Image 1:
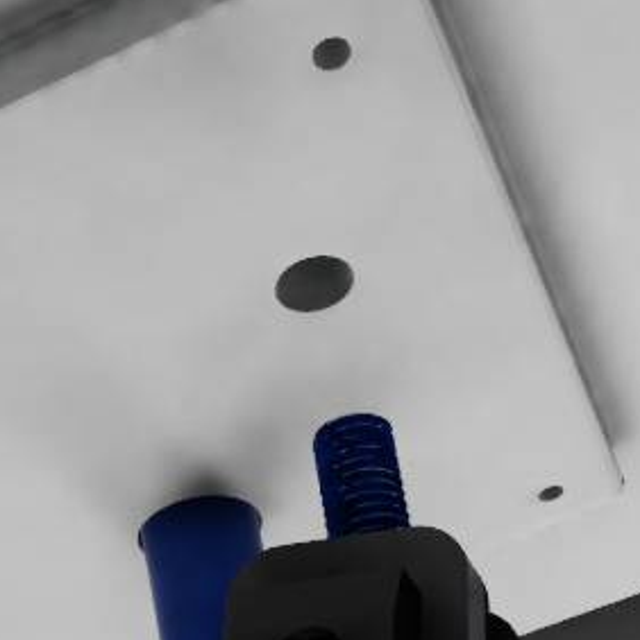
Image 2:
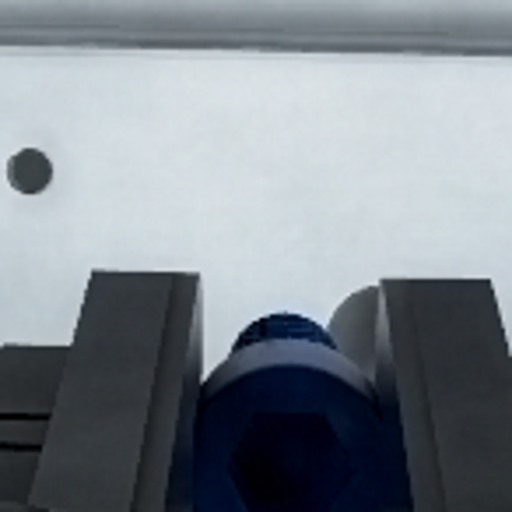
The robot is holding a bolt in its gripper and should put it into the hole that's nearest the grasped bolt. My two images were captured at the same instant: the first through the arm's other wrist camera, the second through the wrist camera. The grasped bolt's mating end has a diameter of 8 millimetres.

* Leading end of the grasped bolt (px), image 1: [351, 433]
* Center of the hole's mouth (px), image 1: [315, 285]
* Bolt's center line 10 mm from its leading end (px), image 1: [367, 519]
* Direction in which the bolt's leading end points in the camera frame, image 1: [-0.13, -0.87, 0.48]
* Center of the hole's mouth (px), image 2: [380, 341]
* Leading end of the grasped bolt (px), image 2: [283, 368]
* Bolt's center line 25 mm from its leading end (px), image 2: [288, 455]
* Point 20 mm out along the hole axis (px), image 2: [391, 376]
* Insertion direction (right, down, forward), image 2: [0.04, 0.01, 1.00]
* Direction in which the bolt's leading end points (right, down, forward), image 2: [0.04, -0.07, 1.00]
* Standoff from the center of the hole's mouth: 26.6 mm
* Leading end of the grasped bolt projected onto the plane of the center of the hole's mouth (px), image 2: [283, 323]
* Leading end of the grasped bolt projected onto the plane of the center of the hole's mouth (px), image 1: [299, 238]
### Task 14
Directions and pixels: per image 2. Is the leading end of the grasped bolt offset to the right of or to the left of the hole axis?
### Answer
Left
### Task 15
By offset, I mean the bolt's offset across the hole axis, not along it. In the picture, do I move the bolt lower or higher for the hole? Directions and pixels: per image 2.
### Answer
Move it lower in the picture.
